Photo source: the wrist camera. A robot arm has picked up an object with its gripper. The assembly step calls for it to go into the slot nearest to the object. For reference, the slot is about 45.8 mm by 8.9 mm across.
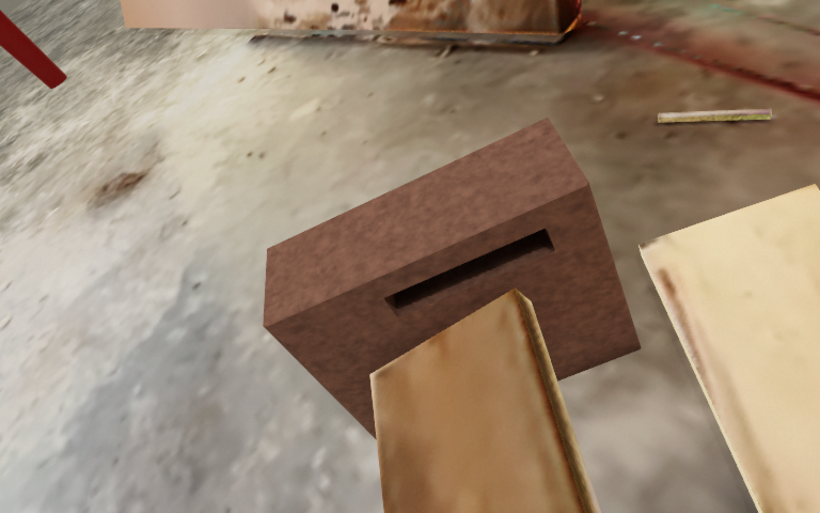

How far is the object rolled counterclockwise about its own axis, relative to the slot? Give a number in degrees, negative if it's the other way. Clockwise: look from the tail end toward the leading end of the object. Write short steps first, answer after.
Across its leading end, its midline runs from (379, 379) to (522, 291)
Matched to the slot, that would run from (365, 368) to (533, 305)
So it's rolled about 16° counterclockwise
Answer: 16
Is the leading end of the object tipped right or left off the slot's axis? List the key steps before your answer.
Leading end at (446, 338)
30 mm back along its center line: (469, 451)
If it were straight, that would be at (473, 447)
The difference has a component of 4.5 px left
At about 4.81 px/mm, that's 4.5 / 4.81 = 0.9 mm
Its tail end leans asin(0.9 / 30) = 2° that way, so its leading end points right
Answer: Right
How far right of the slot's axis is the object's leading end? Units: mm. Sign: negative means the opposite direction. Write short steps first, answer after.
Leading end at (446, 338), slot at (468, 274)
Gap along the axis ≈ 17.5 mm
Pushed straight in, it lands at (434, 288)
Its miss has a component of 36.8 px left
Scale that way ≈ 3.8 px/mm
Offset = 36.8 / 3.8 = 9.7 mm
Answer: -9.7
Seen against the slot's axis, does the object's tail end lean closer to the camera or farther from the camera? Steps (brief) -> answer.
If it were straight, the object would be seen about 50° from end-on
It's seen about 52° from end-on
Its tail end leans 52 - 50 = 2° farther from the camera, so its leading end points closer to the camera
Answer: Farther
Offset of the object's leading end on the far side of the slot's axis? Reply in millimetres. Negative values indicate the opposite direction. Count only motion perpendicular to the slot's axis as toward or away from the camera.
1.5
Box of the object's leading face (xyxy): [368, 283, 531, 385]
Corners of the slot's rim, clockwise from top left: (383, 298), (546, 227), (555, 250), (397, 317)
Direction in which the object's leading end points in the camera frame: [-0.12, -0.69, 0.71]
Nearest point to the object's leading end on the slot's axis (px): (484, 323)
